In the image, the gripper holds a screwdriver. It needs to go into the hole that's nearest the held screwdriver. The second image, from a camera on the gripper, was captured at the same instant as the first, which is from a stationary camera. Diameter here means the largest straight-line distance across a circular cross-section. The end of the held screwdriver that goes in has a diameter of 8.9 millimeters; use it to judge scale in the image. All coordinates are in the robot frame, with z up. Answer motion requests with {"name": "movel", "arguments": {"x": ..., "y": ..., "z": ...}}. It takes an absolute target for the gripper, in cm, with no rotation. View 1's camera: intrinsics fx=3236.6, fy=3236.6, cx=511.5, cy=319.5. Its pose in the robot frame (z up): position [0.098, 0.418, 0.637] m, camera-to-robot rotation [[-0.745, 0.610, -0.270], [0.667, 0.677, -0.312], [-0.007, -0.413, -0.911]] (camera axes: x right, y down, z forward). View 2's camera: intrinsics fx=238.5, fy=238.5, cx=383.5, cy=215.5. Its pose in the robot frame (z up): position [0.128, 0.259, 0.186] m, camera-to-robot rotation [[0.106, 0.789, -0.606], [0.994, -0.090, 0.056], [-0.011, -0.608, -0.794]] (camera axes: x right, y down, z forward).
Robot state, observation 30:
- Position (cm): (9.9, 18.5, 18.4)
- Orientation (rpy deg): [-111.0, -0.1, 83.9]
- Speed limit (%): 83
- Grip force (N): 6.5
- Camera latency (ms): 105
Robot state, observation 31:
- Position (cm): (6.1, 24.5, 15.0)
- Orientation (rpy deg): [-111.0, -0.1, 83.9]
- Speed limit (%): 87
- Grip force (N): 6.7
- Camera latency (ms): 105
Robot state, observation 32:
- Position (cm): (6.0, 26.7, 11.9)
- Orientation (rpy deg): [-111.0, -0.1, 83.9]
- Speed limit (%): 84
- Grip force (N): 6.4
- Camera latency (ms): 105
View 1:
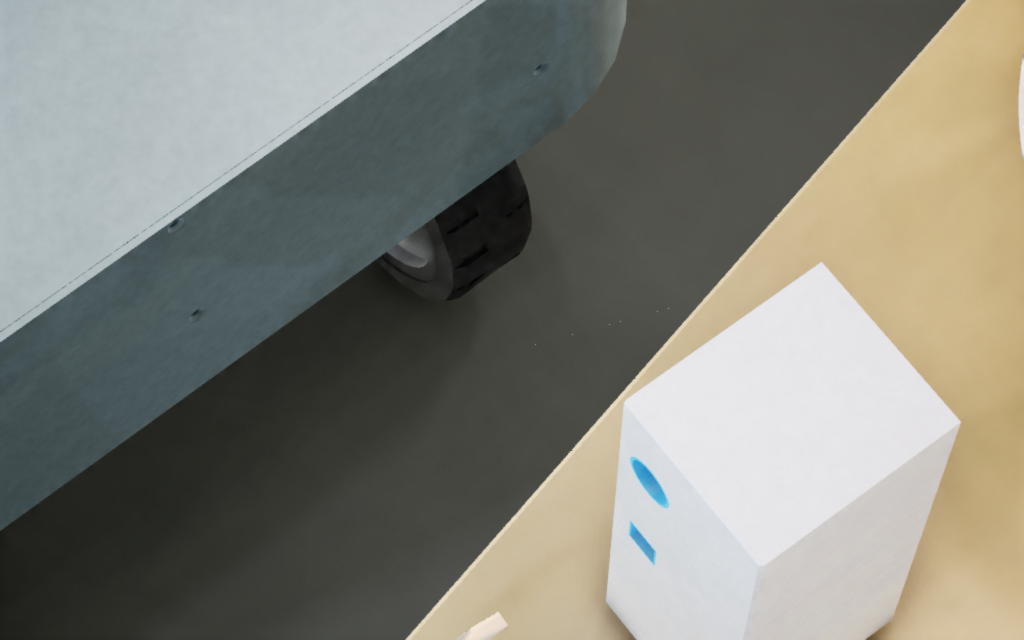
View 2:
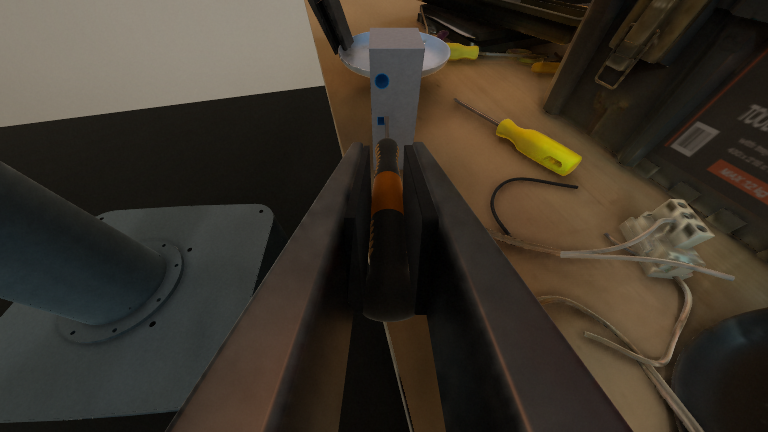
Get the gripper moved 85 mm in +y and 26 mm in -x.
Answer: {"name": "movel", "arguments": {"x": 3.4, "y": 35.2, "z": 11.9}}
